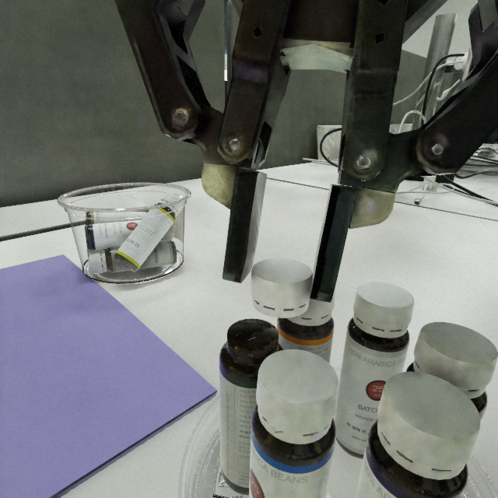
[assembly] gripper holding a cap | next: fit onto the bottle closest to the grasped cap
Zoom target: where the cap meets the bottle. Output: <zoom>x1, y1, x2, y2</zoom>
<zoom>170, 240, 350, 420</zoom>
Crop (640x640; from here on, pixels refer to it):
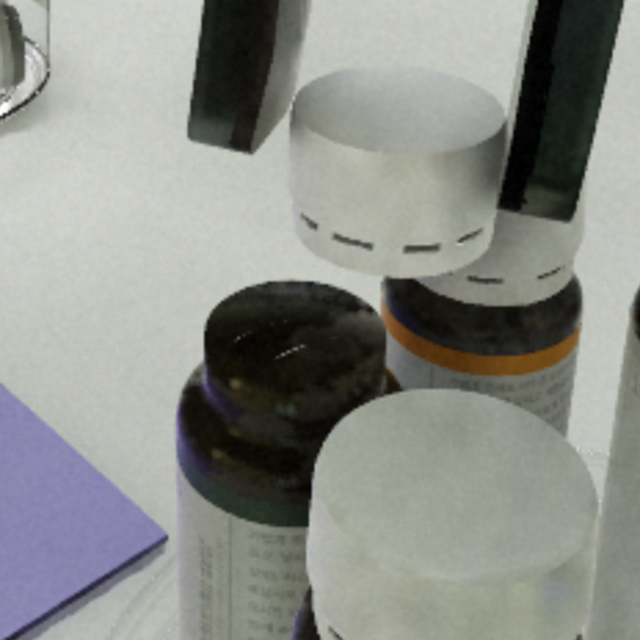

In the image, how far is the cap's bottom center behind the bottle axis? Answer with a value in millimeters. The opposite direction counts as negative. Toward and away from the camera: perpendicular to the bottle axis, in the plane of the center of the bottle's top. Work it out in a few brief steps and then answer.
Bottom at (391, 223), bottle at (295, 330)
Gap along the axis ≈ 8.0 mm
Pushed straight on, it lands at (387, 289)
Its miss has a component of 46.6 px away from the viewer
Scale that way ≈ 5.65 px/mm
Offset = 46.6 / 5.65 = 8.2 mm
Answer: 8.2

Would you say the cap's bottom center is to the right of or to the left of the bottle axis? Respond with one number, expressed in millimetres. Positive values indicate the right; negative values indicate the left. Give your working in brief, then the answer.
Bottom at (391, 223), bottle at (295, 330)
Gap along the axis ≈ 8.0 mm
Pushed straight on, it lands at (387, 289)
Its miss has a component of 90.0 px to the right
Scale that way ≈ 9.76 px/mm
Offset = 90.0 / 9.76 = 9.2 mm
Answer: 9.2

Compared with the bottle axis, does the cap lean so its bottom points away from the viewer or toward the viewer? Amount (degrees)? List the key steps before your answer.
Bottom at (391, 223)
10 mm back along its center line: (396, 136)
If it were straight, that would be at (397, 136)
The difference has a component of 0.3 px away from the viewer
At about 4.47 px/mm, that's 0.3 / 4.47 = 0.1 mm
Its top leans asin(0.1 / 10) = 1° that way, so its bottom points toward the viewer
Answer: Toward, 1°

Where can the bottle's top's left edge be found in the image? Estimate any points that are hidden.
(204, 325)

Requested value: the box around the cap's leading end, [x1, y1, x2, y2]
[292, 176, 492, 279]

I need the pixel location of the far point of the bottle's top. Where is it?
(301, 279)

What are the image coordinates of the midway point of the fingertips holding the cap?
(391, 157)

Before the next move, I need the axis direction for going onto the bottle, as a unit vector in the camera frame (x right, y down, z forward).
[-0.02, 0.93, 0.37]

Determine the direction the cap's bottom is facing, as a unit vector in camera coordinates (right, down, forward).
[-0.02, 0.93, 0.36]
